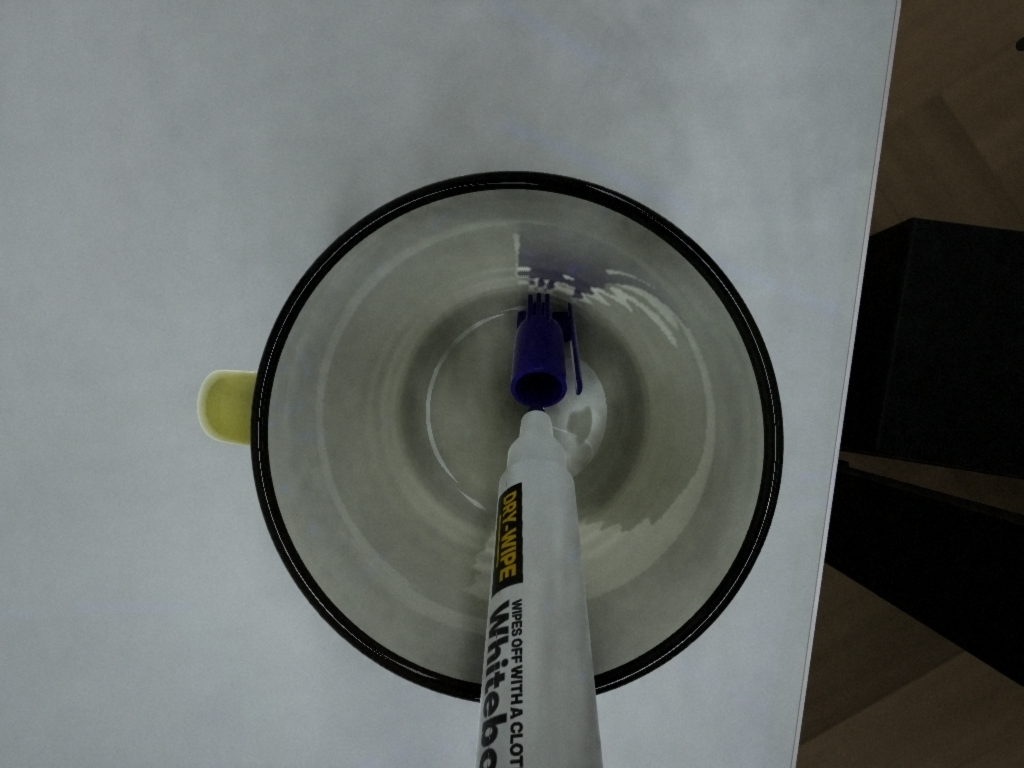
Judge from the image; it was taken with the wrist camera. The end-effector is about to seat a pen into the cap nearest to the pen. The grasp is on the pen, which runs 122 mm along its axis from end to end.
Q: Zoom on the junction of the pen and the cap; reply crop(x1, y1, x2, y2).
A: crop(400, 320, 640, 560)
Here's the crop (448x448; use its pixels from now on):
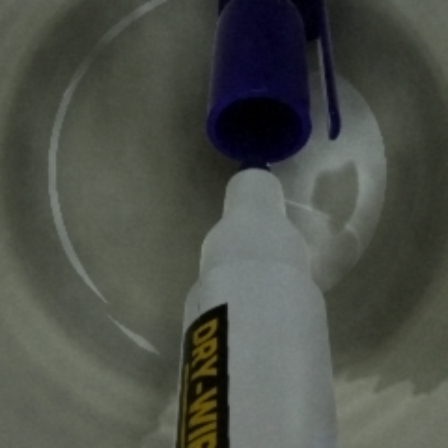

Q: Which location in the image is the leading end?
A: (254, 157)

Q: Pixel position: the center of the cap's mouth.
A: (258, 129)

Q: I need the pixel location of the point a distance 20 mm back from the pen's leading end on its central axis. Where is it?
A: (254, 257)

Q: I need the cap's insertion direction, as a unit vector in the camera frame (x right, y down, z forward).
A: [0.05, -0.69, 0.72]

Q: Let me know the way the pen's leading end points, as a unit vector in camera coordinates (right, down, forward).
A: [0.04, -0.54, 0.84]

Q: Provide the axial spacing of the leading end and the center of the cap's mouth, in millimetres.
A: 10.7

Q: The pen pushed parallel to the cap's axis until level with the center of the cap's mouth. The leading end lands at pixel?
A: (255, 104)

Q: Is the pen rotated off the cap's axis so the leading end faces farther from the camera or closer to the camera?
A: farther

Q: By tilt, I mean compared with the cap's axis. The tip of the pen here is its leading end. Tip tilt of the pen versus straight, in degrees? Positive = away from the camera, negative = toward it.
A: +11°

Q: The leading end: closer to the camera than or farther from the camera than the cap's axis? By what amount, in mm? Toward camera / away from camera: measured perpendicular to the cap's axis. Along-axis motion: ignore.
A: 5.1 mm closer
